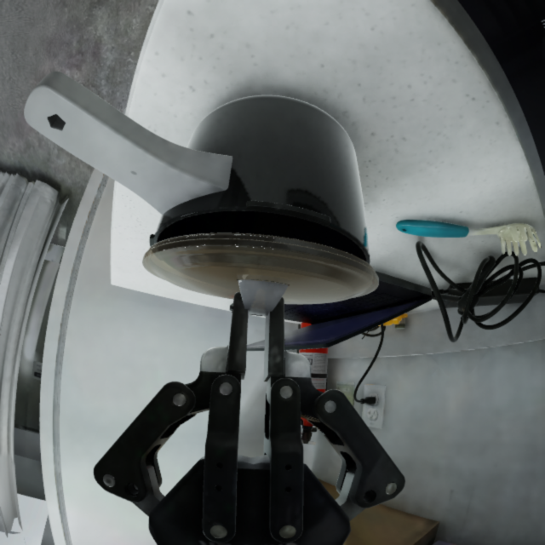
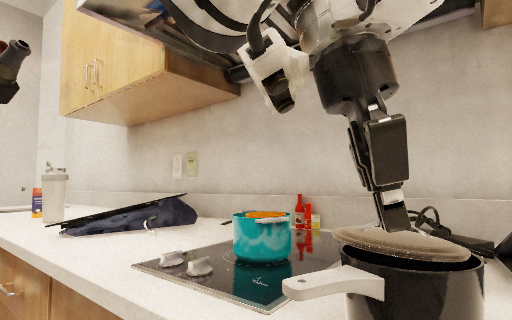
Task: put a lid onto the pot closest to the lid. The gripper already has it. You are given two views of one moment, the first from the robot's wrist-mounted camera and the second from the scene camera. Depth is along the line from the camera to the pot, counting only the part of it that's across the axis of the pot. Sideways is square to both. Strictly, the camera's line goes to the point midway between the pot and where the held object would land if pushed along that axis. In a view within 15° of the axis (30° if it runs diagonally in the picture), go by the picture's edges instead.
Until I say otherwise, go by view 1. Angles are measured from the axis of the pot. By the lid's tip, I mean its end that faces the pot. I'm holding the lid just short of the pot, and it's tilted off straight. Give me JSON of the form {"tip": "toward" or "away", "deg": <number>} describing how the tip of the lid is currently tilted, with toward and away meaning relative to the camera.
{"tip": "toward", "deg": 6}
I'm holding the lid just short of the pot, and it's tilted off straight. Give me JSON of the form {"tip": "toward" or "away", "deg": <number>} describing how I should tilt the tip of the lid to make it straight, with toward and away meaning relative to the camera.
{"tip": "away", "deg": 6}
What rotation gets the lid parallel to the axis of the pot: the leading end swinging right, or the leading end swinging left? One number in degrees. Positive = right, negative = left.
0
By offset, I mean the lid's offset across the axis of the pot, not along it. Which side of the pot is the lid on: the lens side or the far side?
the lens side
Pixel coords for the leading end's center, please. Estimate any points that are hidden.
(260,274)
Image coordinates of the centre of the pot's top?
(260,266)
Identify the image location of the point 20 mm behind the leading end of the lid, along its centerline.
(256,314)
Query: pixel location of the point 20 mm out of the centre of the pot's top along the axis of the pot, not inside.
(256,303)
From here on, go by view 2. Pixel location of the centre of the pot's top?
(404,252)
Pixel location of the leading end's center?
(394,244)
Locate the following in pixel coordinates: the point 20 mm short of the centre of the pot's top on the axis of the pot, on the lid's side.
(403,230)
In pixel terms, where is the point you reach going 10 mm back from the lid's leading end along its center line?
(394,233)
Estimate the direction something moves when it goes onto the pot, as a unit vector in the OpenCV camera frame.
[0.02, 1.00, -0.08]
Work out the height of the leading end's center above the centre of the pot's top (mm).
7.2 mm
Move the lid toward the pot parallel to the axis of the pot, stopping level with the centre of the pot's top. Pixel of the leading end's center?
(394,251)
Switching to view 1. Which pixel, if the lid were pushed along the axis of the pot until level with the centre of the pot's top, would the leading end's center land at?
(261,260)
